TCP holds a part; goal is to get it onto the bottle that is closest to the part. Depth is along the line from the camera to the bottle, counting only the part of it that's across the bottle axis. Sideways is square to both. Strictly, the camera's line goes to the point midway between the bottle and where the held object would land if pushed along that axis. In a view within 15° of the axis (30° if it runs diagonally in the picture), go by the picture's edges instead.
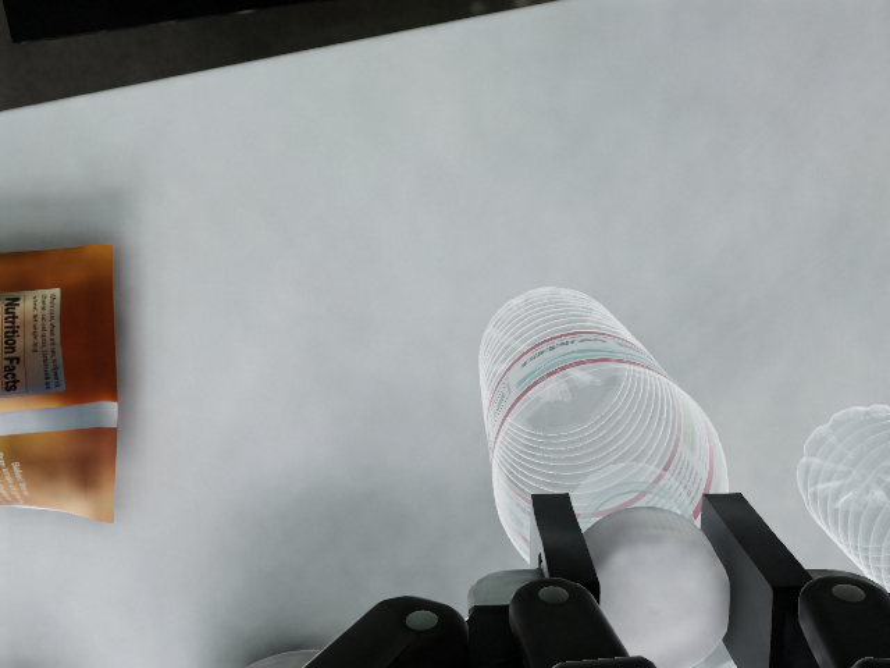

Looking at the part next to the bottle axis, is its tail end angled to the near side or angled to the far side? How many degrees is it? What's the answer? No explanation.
near side, 1°

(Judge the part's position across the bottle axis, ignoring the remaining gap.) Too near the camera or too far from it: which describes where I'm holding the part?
Too near the camera.

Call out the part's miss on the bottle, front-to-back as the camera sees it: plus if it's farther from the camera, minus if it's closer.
-15.5 mm

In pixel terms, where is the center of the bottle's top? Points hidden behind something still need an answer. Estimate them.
(636, 541)

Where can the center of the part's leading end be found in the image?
(641, 577)

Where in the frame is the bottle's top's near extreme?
(612, 489)

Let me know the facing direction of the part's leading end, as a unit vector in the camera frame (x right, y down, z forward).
[0.01, -0.21, 0.98]

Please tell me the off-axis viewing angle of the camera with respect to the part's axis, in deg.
30°

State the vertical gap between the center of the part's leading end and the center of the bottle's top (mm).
40.8 mm

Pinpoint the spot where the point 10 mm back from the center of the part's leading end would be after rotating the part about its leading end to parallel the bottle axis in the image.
(654, 606)

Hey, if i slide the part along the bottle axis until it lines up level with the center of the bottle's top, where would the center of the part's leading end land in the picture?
(601, 488)

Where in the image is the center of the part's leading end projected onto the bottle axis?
(683, 642)
